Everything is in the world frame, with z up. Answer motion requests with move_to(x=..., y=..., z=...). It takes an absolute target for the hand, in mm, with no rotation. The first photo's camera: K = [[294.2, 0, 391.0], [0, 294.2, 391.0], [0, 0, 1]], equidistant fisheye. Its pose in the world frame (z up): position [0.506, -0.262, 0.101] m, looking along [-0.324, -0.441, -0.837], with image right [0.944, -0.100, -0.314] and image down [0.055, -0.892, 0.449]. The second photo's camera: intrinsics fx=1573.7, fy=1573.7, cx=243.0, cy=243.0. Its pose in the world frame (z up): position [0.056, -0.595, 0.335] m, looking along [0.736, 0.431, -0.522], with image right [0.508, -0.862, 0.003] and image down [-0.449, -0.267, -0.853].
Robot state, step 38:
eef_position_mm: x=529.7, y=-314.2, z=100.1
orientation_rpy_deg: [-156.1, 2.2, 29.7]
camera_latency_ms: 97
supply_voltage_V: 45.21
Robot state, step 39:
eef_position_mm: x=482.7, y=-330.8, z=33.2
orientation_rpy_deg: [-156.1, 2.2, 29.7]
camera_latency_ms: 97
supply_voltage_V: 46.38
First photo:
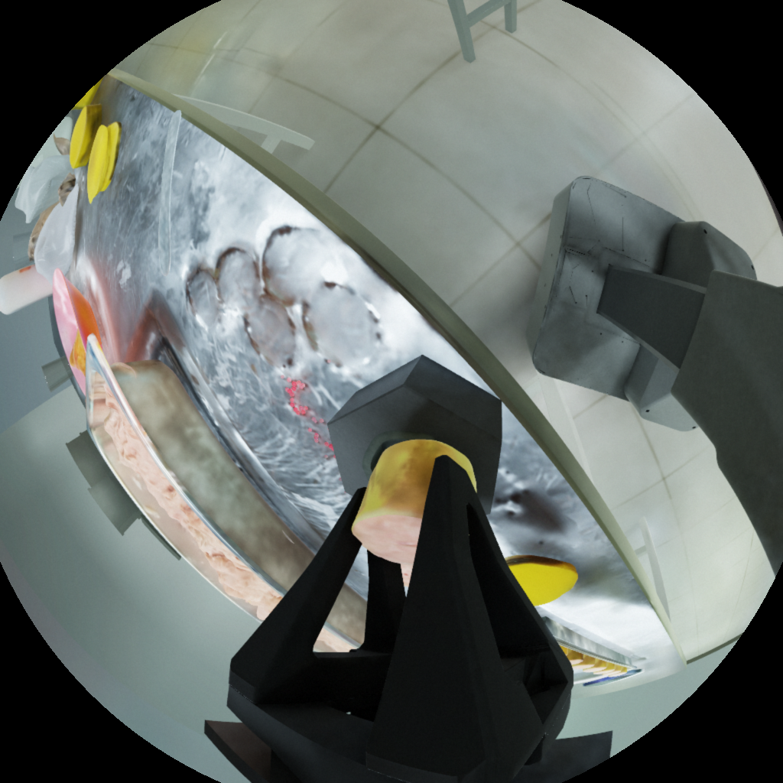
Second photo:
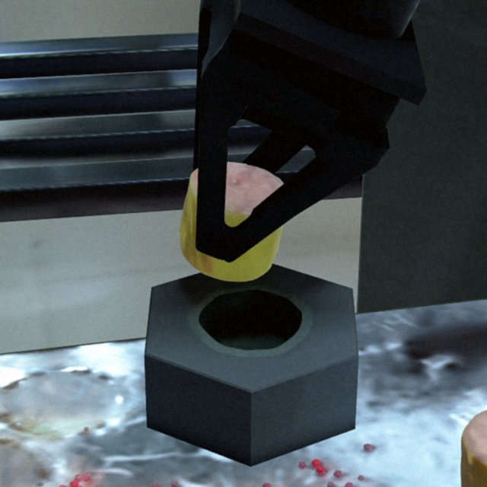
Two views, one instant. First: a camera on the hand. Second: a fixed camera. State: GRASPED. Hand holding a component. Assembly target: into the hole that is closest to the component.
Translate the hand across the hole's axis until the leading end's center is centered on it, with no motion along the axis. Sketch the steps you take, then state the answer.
Now at x=482.7, y=-330.8, z=33.2
Move by x=-10.9, y=-17.6, z=0.0
x: 482.7 - 10.9 = 471.8
y: -330.8 - 17.6 = -348.4
z: 33.2 + 0.0 = 33.2
Answer: move_to(x=471.8, y=-348.4, z=33.2)
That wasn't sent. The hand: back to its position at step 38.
move_to(x=529.7, y=-314.2, z=100.1)
